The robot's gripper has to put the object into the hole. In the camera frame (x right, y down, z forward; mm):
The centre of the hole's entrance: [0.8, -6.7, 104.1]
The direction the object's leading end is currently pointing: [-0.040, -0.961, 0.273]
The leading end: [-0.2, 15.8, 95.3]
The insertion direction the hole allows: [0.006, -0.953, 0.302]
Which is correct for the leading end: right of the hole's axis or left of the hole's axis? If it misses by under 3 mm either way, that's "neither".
neither
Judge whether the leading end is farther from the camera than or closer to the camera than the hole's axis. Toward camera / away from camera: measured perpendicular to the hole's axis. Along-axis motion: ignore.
closer
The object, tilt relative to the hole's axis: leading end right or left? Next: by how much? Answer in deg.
3° left
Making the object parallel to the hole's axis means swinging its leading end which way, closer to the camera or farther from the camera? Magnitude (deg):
2° farther
